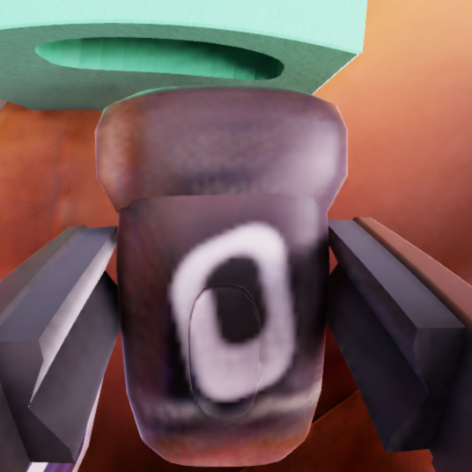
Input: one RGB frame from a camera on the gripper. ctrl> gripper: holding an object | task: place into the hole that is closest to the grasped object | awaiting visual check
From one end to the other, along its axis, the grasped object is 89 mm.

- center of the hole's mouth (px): (158,57)
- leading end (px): (220,94)
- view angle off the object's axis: 77°
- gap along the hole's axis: 9.0 mm
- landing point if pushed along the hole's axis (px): (225,57)

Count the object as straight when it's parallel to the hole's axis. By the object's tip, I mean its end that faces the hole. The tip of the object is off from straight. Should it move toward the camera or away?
toward

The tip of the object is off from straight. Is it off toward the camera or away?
away

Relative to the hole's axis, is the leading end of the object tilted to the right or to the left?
left

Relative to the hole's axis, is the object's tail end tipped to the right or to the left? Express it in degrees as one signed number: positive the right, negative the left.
8

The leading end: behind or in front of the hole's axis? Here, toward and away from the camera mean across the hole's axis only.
in front

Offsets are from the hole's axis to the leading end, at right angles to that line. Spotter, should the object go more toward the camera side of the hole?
No
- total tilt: 8°
